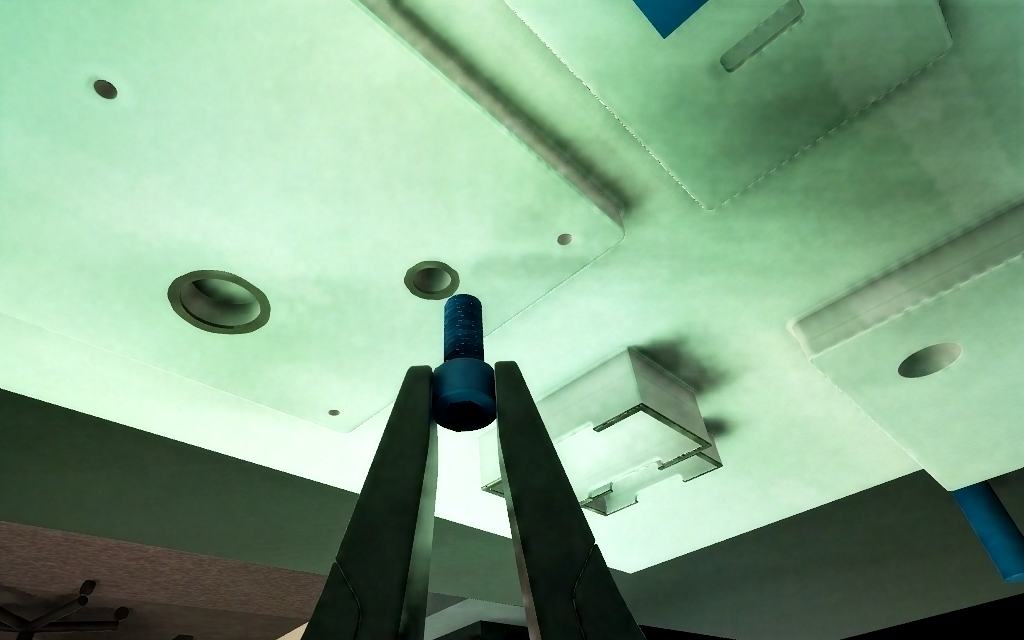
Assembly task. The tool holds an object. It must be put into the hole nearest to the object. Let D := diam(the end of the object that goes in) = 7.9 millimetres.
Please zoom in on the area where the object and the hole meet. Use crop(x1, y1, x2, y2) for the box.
crop(310, 220, 580, 490)
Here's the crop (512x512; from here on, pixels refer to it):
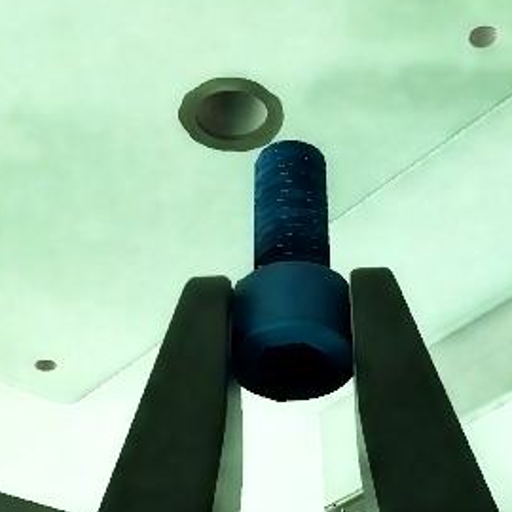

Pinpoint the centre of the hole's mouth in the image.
(231, 116)

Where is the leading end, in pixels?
(290, 162)

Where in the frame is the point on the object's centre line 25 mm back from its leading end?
(293, 341)

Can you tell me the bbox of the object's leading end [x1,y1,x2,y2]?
[254, 136, 325, 188]

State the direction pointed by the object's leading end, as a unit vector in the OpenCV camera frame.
[-0.07, -0.70, 0.71]

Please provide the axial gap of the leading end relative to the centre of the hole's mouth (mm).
12.7 mm

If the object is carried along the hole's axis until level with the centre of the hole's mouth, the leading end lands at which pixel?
(286, 83)

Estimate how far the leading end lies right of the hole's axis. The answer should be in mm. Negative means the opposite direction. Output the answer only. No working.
6.7

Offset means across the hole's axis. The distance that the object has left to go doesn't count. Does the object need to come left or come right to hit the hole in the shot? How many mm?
Left, 6.7 mm

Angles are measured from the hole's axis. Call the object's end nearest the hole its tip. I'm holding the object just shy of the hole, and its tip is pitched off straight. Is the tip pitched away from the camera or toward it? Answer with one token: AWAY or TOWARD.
AWAY

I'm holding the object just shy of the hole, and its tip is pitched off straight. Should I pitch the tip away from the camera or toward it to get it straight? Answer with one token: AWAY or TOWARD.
TOWARD

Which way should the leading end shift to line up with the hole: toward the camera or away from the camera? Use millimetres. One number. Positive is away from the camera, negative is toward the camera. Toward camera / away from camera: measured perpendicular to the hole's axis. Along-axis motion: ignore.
5.4

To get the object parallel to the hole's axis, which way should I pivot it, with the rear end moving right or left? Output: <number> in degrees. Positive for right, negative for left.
1.2
